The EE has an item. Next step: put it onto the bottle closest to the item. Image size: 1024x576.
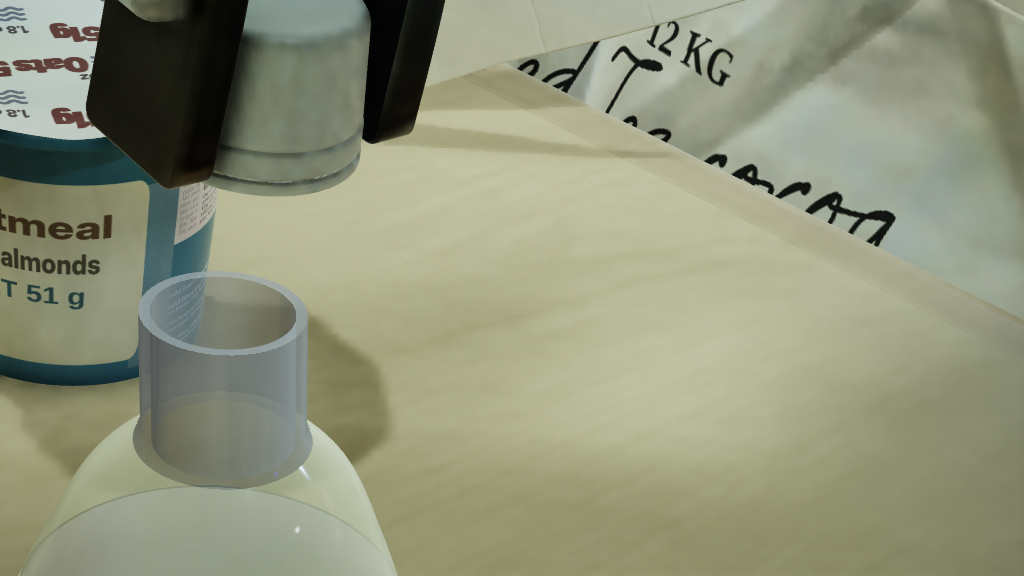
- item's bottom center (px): (253, 147)
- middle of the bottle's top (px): (222, 311)
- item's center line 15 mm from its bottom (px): (266, 52)
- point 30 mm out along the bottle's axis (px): (230, 128)
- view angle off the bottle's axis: 60°
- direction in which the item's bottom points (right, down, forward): [-0.17, 0.87, 0.47]
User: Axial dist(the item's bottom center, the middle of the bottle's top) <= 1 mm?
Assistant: no
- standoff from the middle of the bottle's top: 25.2 mm
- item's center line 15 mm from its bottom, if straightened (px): (257, 52)
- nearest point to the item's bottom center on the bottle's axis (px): (229, 159)
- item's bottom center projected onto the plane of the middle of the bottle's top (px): (246, 298)
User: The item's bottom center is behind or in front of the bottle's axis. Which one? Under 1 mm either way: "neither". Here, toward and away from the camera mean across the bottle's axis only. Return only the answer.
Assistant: behind
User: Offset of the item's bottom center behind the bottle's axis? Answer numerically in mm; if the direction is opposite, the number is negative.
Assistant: 4.2
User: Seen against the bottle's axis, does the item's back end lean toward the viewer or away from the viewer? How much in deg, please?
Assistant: 1° away
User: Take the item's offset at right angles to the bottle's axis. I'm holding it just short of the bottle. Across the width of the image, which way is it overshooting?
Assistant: To the right.
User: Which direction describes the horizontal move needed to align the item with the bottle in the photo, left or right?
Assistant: Left
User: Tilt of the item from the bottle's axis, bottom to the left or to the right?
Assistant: left
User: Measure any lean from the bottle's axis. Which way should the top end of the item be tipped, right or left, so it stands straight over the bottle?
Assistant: It should be tipped left.
